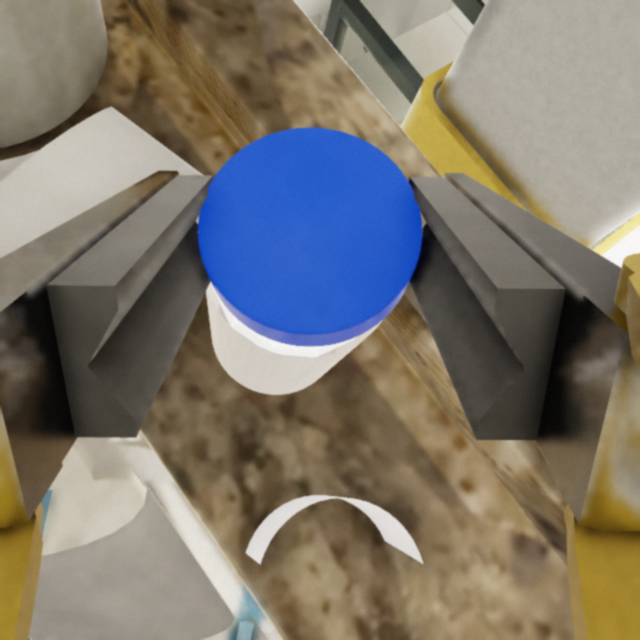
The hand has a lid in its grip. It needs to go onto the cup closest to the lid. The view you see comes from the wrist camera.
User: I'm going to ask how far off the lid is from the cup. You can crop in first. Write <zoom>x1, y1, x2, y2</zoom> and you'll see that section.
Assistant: <zoom>130, 100, 450, 420</zoom>
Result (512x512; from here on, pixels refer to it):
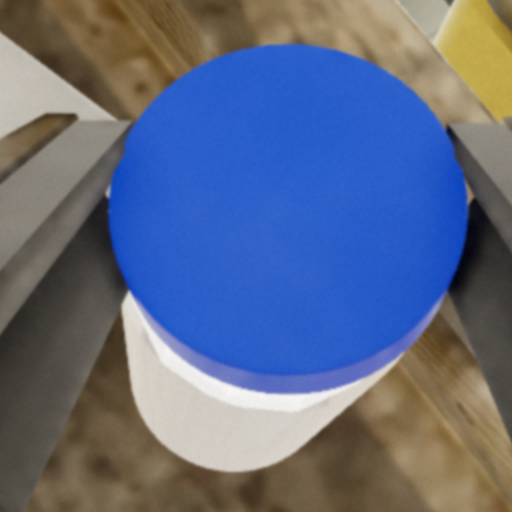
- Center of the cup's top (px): [274, 265]
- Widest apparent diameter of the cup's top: 278 px
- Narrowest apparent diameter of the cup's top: 251 px
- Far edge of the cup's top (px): [319, 151]
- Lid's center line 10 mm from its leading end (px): [288, 200]
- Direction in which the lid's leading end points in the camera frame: [-0.01, 0.27, 0.96]
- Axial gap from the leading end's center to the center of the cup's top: 6 mm
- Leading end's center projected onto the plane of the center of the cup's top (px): [282, 248]
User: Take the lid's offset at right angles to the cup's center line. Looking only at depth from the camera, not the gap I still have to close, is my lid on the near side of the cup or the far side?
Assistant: It's on the far side.
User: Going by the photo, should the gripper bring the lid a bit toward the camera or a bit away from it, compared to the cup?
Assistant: A bit toward the camera, 3 mm.
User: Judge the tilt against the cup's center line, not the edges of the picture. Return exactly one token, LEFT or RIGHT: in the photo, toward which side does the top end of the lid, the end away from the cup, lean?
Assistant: LEFT
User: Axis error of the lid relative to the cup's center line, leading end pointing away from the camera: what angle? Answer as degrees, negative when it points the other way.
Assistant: 6
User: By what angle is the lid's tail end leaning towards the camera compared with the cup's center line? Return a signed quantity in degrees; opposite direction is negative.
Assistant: 6
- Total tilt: 10 deg
